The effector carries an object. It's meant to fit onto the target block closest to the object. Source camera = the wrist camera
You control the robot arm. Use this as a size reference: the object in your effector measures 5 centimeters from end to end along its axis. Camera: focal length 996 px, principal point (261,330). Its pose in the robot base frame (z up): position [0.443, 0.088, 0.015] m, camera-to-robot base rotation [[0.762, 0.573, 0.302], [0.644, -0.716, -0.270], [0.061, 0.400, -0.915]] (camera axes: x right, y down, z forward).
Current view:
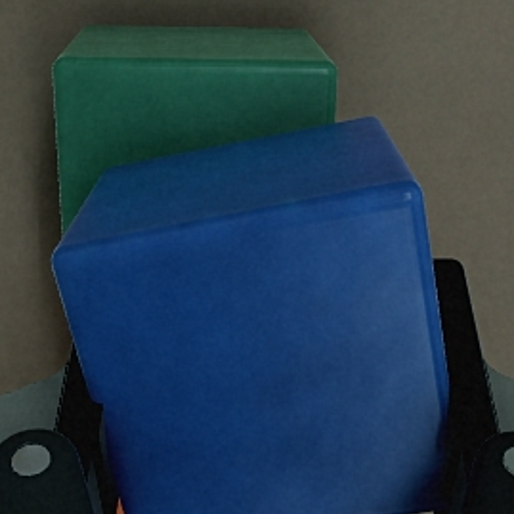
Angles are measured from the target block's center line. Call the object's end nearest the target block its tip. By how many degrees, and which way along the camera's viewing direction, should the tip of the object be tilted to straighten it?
2° toward the camera
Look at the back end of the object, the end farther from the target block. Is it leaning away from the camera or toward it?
Toward it
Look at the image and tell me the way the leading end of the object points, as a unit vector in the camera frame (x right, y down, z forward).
[0.00, -0.38, 0.92]
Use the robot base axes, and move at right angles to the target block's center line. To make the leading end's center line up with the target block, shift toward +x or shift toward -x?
-x
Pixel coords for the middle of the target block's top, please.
(196,200)
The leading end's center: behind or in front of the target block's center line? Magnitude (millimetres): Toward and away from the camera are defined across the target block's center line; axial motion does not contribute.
behind, 13.6 mm
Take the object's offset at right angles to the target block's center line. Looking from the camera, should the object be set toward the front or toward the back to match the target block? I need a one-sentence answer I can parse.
It should be set toward the front.
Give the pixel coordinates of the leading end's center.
(265,271)
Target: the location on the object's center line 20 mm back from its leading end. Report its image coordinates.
(266,311)
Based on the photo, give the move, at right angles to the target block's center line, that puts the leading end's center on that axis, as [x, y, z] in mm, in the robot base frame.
[-17.5, 1.7, 0.0]
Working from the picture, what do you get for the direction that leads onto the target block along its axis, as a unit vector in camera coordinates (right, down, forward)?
[-0.06, -0.40, 0.91]
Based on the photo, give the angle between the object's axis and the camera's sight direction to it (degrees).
19°
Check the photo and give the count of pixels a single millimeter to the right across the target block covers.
5.5
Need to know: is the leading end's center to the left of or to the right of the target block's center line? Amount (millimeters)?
right, 11.1 mm
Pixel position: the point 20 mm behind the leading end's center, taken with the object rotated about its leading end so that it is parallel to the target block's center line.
(273,313)
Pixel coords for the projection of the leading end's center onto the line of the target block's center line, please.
(196,206)
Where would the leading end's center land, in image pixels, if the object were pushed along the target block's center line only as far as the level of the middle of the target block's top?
(264,264)
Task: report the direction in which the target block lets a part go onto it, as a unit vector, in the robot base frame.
[0.00, 0.00, -1.00]
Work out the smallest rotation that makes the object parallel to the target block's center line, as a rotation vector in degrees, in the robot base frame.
[-1, 3, 0]
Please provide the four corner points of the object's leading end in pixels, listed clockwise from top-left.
(101,167), (378,112), (417,368), (165,413)
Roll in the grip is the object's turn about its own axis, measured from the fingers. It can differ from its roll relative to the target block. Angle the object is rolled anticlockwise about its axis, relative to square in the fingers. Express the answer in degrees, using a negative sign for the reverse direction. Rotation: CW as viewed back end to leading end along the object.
11
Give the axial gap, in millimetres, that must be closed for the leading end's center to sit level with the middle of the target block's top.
4.0 mm
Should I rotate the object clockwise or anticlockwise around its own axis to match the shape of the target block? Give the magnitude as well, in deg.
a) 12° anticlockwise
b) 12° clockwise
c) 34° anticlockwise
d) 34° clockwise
b
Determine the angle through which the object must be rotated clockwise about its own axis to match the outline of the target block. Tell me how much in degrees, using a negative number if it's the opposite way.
12
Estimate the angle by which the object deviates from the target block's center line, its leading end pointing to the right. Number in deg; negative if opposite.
3
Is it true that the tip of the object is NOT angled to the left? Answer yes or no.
yes
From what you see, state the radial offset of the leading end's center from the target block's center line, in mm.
17.6 mm
